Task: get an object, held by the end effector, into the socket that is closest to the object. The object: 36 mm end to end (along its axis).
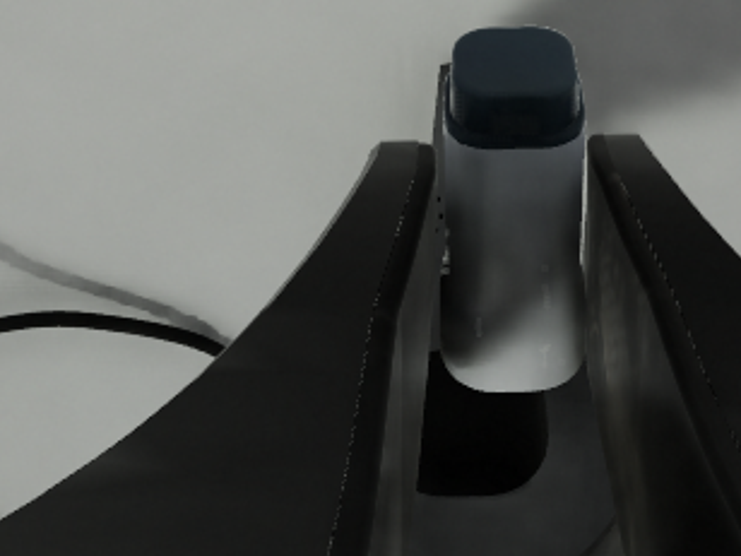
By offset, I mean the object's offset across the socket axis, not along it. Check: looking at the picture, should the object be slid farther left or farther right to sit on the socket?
Farther left
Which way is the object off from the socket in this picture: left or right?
right
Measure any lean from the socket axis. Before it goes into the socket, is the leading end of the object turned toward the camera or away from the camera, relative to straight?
toward
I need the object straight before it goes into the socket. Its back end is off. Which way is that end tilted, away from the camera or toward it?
Away from the camera.
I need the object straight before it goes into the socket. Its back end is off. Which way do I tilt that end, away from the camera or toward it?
Toward the camera.
